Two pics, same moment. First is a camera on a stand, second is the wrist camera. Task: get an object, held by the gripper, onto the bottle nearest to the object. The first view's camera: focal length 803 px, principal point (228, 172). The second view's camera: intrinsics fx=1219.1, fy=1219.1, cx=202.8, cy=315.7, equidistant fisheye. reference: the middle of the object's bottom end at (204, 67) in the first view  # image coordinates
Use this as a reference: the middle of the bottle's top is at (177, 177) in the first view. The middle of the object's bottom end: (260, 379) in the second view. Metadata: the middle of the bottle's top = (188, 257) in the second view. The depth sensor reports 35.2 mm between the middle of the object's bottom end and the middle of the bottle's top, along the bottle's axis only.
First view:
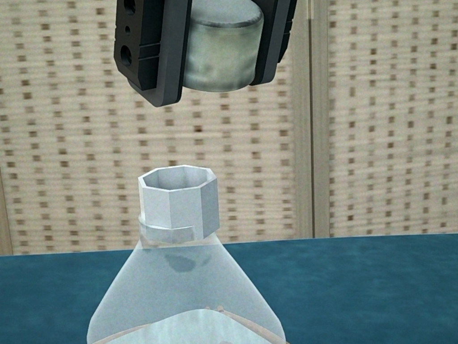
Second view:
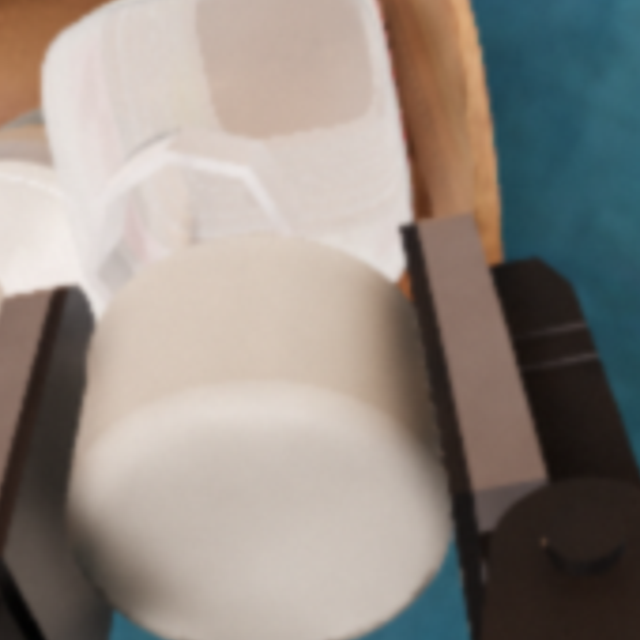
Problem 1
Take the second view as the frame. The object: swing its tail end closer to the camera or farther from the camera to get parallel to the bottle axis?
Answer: Closer
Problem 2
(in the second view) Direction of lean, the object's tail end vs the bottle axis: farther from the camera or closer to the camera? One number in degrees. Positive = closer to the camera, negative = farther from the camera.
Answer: -16
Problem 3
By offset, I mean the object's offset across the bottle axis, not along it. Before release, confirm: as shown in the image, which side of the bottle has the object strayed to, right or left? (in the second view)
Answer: Right
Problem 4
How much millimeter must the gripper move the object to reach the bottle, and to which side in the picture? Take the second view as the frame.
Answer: 11.4 mm to the left
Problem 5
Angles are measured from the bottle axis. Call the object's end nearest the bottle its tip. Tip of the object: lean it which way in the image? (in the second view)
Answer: Right
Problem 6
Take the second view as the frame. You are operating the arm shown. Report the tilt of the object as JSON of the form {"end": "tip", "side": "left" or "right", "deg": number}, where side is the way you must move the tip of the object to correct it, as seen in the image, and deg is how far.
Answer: {"end": "tip", "side": "right", "deg": 10}
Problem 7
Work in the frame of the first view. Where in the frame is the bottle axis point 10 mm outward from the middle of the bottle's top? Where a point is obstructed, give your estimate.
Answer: (175, 148)
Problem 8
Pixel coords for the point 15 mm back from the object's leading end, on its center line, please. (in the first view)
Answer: (211, 24)
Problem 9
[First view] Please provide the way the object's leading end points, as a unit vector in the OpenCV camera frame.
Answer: [-0.15, 0.82, 0.55]
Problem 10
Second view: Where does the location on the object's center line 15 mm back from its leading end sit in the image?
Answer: (259, 494)
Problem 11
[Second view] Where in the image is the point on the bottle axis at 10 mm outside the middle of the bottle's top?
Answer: (176, 282)
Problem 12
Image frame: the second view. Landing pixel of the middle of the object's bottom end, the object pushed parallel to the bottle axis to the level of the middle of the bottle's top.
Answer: (284, 270)
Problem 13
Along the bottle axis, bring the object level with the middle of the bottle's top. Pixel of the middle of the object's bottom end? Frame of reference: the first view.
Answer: (211, 172)
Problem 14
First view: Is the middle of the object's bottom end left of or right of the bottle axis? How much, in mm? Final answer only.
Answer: 11.3 mm right
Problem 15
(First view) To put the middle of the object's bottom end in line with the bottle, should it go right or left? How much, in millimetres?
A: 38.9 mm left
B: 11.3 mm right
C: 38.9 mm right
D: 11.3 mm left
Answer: D
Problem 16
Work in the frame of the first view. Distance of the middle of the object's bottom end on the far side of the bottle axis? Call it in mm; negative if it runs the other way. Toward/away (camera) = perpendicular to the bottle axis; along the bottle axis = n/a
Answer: 3.1
